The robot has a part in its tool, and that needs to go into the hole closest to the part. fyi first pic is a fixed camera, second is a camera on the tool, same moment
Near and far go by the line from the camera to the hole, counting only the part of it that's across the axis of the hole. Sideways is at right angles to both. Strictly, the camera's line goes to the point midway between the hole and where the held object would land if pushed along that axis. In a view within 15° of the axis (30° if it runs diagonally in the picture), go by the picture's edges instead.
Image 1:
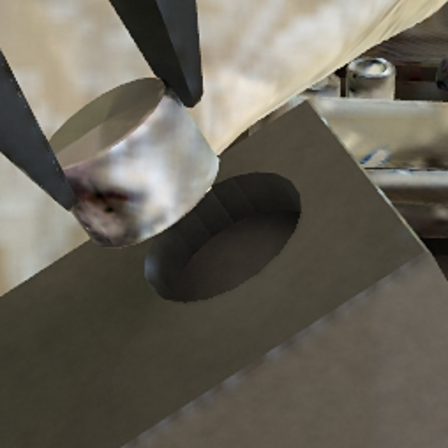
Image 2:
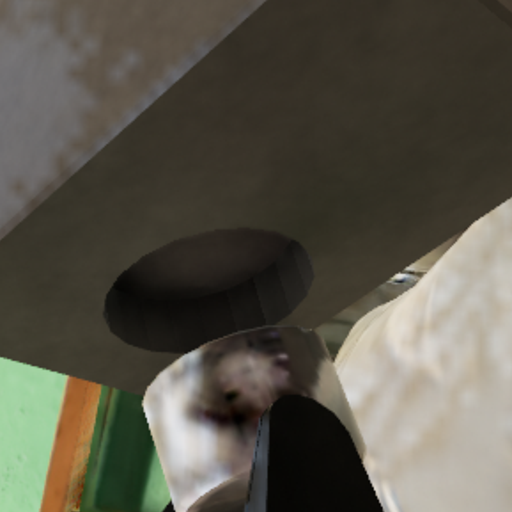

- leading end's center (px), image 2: (232, 371)
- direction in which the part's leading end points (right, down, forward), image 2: [-0.31, -0.84, 0.45]
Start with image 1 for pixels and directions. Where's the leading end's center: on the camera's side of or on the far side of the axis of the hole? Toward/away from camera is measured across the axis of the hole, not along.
camera's side
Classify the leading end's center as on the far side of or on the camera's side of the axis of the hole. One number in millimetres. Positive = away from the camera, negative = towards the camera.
-4
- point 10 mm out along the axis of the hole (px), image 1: (183, 180)
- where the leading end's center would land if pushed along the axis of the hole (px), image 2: (204, 263)
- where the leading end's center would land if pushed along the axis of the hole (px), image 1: (206, 269)
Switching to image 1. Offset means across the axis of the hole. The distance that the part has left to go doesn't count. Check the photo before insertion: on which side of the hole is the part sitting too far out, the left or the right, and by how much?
The left, 4 mm
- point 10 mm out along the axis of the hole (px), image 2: (231, 377)
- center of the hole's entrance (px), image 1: (221, 234)
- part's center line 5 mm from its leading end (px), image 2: (249, 418)
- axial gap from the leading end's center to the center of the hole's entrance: 13 mm
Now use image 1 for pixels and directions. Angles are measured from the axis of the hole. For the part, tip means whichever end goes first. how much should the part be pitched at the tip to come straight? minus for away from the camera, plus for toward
-8°
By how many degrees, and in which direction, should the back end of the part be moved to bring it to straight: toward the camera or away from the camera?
8°, toward the camera
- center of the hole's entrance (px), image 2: (210, 295)
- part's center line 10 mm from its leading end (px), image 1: (111, 136)
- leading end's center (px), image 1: (156, 200)
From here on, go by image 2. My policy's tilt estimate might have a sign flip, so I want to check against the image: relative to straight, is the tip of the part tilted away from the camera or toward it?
The tip is tilted toward the camera.
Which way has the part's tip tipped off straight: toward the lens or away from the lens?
Toward the lens, by 6°.
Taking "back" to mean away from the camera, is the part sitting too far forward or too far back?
too far forward
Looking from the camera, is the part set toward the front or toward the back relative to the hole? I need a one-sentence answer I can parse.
It is set toward the front.
